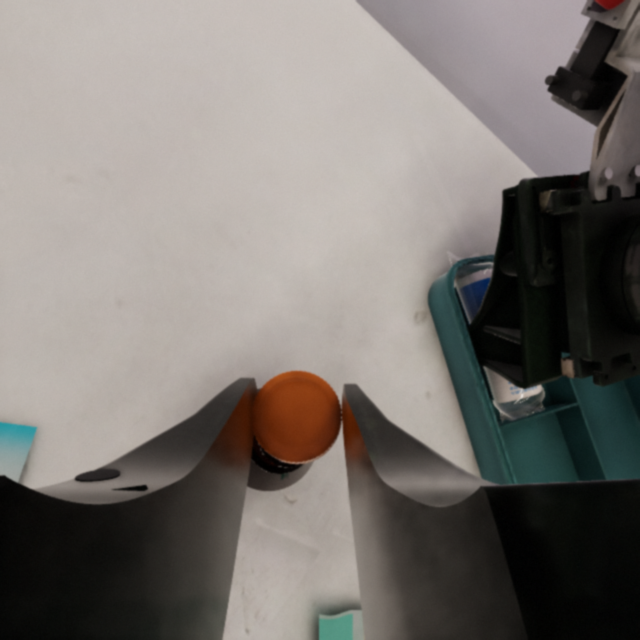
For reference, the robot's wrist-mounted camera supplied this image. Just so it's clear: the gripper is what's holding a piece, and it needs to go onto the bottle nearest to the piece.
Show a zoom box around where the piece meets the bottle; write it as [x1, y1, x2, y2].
[210, 320, 380, 490]
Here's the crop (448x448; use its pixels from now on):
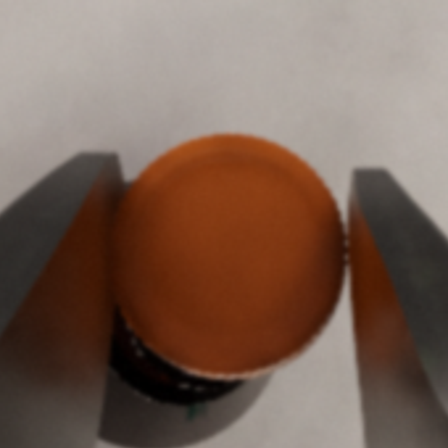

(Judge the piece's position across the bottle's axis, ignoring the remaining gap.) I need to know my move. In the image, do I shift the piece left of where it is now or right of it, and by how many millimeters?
Right of it, 1.6 mm

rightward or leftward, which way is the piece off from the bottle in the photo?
leftward

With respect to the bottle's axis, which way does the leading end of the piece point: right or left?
right

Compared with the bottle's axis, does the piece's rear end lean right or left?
left

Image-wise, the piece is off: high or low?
High
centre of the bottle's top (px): x=210, y=301
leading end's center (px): x=232, y=262
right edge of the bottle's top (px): x=290, y=302
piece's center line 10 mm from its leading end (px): x=229, y=255
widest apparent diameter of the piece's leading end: 229 px
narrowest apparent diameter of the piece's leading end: 222 px
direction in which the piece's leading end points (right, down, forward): [-0.01, 0.30, 0.96]
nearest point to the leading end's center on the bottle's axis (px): x=244, y=296
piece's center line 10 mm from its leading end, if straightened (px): x=253, y=256
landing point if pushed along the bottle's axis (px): x=199, y=271
